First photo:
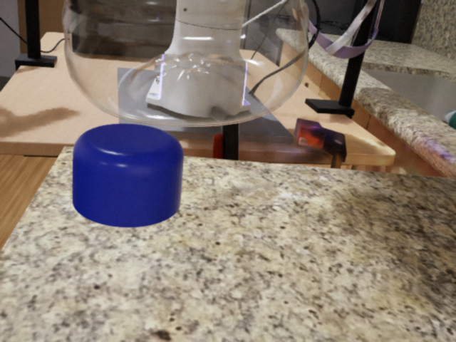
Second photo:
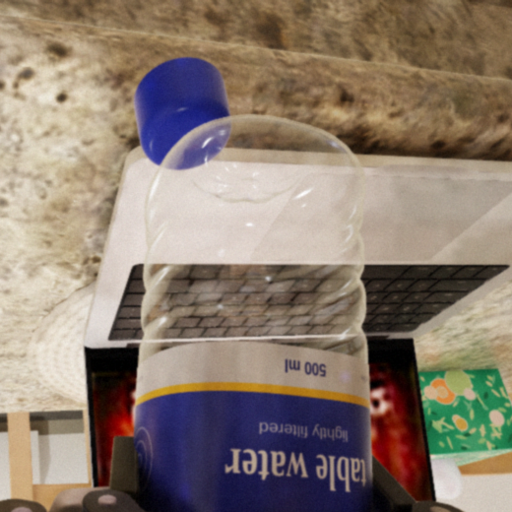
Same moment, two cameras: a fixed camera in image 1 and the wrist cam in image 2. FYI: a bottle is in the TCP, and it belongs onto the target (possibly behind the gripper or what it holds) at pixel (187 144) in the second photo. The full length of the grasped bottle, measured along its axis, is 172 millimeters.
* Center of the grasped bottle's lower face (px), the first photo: (191, 86)
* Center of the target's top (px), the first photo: (130, 137)
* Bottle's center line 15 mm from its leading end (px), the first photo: (189, 34)
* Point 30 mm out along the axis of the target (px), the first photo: (135, 26)
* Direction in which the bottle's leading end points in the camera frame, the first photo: [-0.01, 0.82, 0.58]
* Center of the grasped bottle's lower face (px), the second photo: (248, 167)
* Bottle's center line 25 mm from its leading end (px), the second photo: (247, 240)
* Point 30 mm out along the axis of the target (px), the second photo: (201, 220)
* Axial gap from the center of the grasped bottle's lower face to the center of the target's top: 14.3 mm
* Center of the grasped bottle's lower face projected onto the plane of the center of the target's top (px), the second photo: (240, 131)
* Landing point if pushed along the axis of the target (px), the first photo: (187, 133)
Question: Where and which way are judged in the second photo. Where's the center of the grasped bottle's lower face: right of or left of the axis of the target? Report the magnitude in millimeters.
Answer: 17.4 mm right
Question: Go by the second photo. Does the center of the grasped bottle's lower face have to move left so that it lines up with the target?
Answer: Yes
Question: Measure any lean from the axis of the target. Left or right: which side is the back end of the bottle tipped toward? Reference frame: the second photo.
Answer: Left
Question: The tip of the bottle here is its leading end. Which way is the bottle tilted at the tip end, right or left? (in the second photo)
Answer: Right
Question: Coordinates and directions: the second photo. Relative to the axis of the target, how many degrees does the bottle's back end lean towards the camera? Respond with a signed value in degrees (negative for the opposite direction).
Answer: -6
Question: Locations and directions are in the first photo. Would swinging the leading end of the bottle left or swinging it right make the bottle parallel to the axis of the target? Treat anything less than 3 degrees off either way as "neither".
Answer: Left
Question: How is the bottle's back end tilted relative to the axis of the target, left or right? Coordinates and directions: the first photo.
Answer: Left
